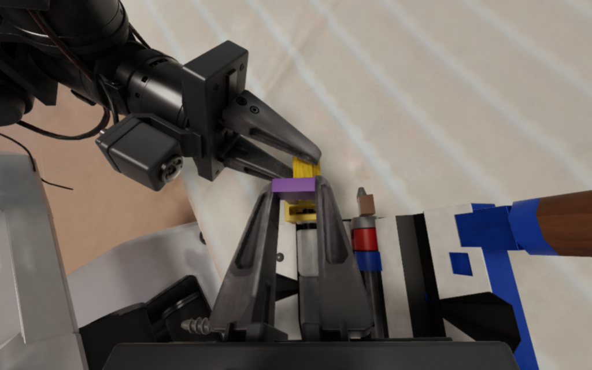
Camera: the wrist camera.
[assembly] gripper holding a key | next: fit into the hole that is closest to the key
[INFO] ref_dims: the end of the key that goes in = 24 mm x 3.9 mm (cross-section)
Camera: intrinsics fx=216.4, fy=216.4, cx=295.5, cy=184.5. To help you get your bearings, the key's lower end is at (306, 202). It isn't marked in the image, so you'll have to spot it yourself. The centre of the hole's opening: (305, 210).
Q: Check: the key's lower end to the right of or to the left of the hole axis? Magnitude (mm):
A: Right, 0.9 mm
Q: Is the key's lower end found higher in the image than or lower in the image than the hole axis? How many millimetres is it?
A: Higher, 4.9 mm
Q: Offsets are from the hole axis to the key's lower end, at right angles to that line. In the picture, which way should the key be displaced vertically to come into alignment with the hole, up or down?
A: Down
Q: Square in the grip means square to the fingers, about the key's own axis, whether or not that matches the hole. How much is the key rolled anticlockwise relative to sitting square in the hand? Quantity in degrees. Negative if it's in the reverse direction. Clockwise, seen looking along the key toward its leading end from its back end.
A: -6
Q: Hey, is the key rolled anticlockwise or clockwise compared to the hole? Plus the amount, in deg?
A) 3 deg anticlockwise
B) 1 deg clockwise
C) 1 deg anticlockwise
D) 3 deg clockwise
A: D
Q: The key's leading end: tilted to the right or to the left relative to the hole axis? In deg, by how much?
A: Right, 1 deg
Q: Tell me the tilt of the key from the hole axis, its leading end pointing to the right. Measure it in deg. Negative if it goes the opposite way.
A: 1
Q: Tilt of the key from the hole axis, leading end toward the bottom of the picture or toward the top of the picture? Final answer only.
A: Down
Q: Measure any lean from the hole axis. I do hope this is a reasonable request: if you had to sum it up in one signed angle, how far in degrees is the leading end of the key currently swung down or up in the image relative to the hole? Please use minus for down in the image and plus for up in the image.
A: -4°
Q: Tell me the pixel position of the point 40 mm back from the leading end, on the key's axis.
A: (294, 186)
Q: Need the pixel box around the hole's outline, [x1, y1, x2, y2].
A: [289, 204, 323, 215]
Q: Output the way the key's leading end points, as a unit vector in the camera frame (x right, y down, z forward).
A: [0.21, 0.30, 0.93]
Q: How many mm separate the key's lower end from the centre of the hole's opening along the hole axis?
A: Can't tell exactly from nearly end-on: about 0 to 5 mm. A look from the side would help.
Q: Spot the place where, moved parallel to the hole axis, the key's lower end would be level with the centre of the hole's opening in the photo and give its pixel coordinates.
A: (307, 203)
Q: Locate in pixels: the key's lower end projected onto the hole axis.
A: (305, 209)
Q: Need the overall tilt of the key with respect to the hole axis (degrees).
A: 4 deg
